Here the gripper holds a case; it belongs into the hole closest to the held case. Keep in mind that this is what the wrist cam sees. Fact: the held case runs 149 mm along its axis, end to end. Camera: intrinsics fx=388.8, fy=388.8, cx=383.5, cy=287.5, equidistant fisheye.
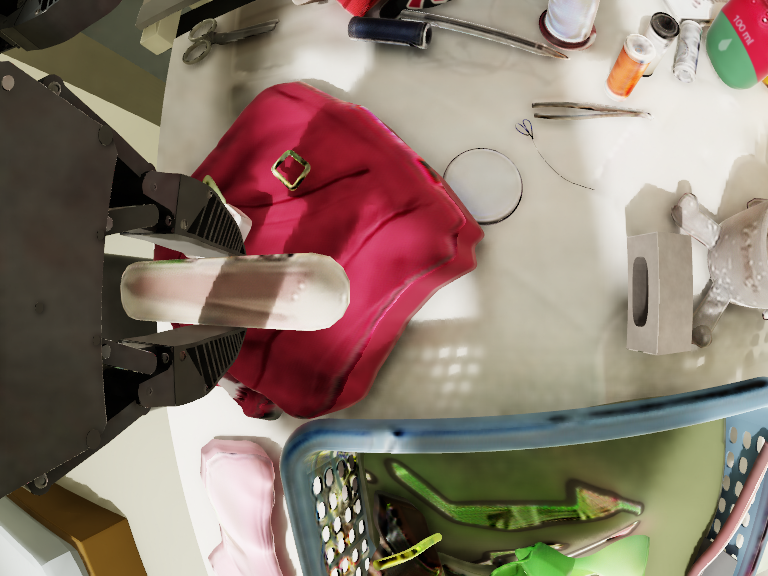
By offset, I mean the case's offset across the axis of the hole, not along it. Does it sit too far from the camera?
Yes.
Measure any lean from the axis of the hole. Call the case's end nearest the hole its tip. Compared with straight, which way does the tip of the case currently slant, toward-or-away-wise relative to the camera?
Toward the camera
